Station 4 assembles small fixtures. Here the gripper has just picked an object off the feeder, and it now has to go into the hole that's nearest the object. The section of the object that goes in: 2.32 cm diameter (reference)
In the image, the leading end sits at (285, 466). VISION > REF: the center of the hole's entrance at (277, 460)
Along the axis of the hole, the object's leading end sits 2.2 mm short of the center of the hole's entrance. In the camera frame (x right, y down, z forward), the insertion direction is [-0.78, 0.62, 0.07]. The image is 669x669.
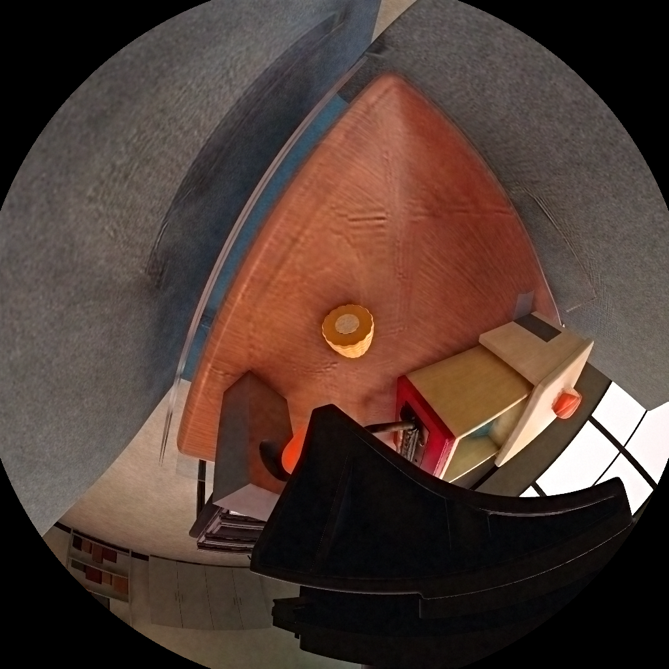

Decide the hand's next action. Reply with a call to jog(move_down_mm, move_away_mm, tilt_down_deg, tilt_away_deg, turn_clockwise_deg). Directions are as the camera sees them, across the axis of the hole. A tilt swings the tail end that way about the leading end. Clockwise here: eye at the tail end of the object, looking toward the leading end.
jog(-5.7, 0.4, -3, 0, 0)

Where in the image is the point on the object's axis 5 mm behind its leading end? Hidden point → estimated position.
(292, 463)

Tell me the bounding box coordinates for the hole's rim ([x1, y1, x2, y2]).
[259, 439, 294, 481]

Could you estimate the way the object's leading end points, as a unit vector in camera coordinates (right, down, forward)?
[-0.81, 0.58, 0.09]

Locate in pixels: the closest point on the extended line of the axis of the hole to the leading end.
(280, 458)

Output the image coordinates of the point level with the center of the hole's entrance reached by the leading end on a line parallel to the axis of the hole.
(282, 468)

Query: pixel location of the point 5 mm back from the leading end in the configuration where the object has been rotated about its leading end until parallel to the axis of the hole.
(291, 462)
